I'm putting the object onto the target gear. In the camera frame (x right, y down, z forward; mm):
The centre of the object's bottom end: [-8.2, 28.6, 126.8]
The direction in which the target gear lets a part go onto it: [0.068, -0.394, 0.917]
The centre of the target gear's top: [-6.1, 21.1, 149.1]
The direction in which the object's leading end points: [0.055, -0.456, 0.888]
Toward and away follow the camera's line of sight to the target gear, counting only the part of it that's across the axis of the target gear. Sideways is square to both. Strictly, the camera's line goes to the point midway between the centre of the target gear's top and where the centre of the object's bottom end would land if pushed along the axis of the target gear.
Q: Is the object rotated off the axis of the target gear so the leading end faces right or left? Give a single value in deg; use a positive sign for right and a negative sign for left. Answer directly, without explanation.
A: -1.4
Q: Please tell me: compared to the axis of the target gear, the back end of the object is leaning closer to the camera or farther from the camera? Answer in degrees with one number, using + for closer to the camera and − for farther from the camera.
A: -3.7
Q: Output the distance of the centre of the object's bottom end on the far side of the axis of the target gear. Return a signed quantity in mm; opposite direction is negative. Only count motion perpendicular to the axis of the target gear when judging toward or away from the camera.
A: -1.8
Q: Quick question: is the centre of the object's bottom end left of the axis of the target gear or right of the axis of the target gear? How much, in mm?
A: left, 0.8 mm
